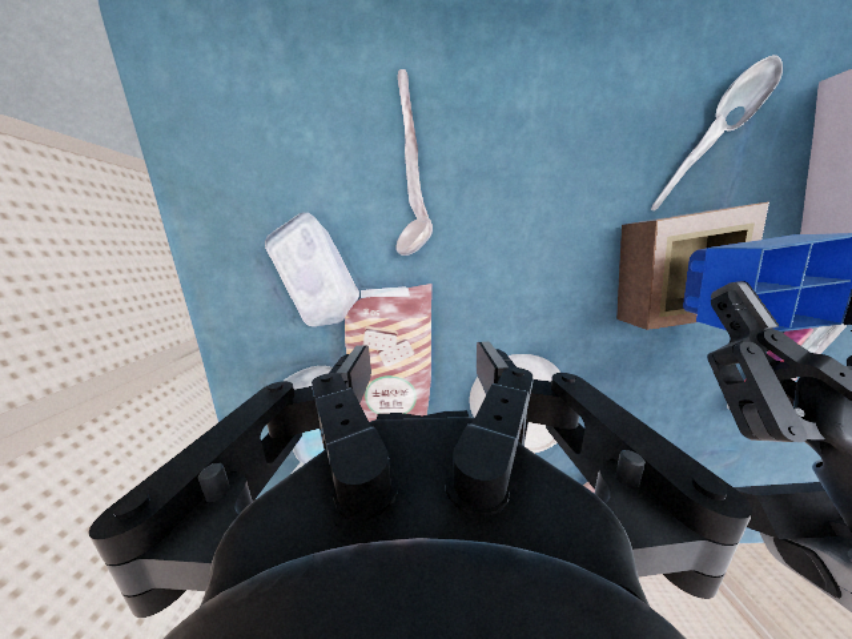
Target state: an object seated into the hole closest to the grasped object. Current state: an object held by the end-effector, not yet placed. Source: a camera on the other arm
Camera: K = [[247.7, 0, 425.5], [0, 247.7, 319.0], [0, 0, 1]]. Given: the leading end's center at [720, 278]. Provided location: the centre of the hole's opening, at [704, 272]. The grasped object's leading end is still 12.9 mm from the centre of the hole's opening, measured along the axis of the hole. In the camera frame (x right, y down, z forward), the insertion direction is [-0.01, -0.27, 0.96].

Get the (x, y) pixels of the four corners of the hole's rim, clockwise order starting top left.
[672, 241], [747, 229], [734, 301], [664, 311]
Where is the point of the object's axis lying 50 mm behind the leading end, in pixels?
[795, 286]
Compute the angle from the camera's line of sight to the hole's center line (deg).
49 degrees
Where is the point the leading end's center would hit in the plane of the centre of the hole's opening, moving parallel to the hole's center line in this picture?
[704, 276]
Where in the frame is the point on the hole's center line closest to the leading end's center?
[720, 273]
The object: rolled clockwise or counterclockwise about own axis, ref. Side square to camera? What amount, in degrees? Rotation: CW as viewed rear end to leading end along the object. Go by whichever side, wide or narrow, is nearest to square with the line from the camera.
Counterclockwise, 16 degrees
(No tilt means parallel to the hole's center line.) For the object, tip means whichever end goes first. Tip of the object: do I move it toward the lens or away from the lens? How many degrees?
Toward the lens, 4°
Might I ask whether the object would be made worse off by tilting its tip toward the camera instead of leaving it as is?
No
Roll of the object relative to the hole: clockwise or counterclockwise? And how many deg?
0 degrees
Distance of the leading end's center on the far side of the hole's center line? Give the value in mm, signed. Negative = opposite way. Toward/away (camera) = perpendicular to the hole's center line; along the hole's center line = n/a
1.8
